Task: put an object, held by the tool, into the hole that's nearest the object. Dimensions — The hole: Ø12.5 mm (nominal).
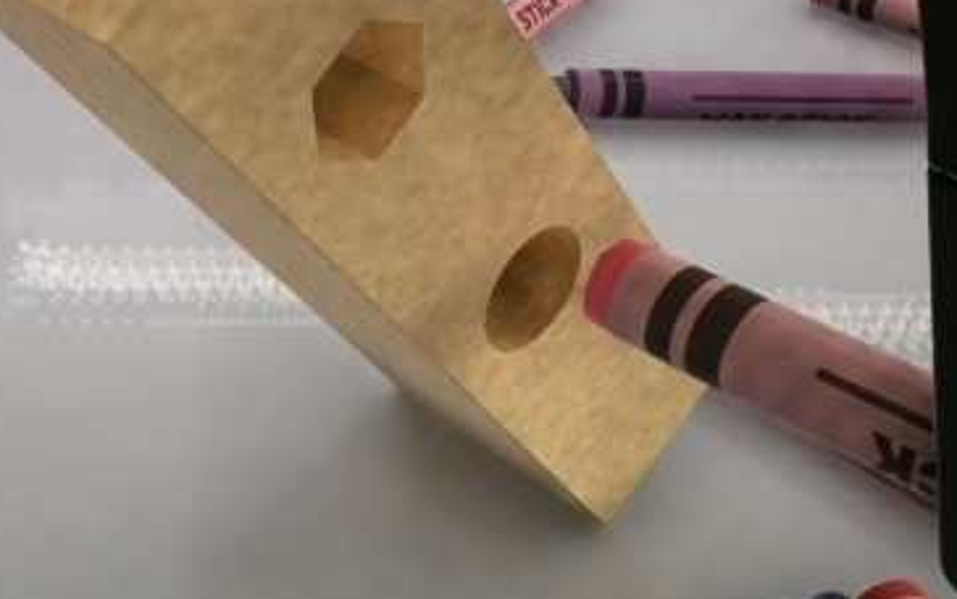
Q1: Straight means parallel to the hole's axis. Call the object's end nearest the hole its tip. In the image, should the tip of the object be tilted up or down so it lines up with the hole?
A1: up

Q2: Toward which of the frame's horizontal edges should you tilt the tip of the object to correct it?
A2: Toward the top edge

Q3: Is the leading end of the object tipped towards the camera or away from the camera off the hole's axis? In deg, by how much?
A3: 1 degree away

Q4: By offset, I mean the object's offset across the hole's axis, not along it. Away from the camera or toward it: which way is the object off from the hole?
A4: toward

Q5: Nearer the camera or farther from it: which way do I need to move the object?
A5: Farther from it.

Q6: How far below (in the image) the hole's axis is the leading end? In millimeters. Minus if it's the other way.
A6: -4.0

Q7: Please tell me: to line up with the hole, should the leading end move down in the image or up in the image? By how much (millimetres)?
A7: 4.0 mm down

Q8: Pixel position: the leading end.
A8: (609, 279)

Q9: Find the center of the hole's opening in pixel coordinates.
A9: (533, 289)

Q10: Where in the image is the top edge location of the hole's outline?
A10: (570, 227)

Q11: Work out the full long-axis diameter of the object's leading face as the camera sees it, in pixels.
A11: 95

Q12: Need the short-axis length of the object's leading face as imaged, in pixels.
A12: 46

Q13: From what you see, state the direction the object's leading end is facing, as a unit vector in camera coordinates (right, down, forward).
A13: [-0.64, -0.40, 0.65]

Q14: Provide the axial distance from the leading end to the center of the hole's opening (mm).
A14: 7.1

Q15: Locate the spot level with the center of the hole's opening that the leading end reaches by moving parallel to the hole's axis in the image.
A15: (545, 244)
